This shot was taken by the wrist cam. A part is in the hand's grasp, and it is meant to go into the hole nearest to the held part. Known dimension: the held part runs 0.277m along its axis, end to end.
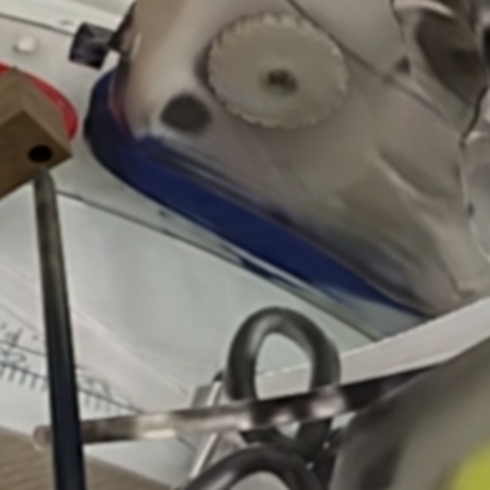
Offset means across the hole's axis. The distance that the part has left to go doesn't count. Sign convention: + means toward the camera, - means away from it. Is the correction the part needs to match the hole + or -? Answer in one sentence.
The correction is +.
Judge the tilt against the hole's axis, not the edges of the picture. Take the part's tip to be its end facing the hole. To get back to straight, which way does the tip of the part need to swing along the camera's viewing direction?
Toward the camera
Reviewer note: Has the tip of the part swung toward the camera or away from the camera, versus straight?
The tip has swung 6° away from the camera.
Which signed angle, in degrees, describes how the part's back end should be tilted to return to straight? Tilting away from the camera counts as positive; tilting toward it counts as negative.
+6°
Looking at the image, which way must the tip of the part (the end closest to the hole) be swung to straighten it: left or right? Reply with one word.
left
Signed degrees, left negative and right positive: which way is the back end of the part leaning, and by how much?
-3°
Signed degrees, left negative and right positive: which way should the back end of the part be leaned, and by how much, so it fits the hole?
+3°
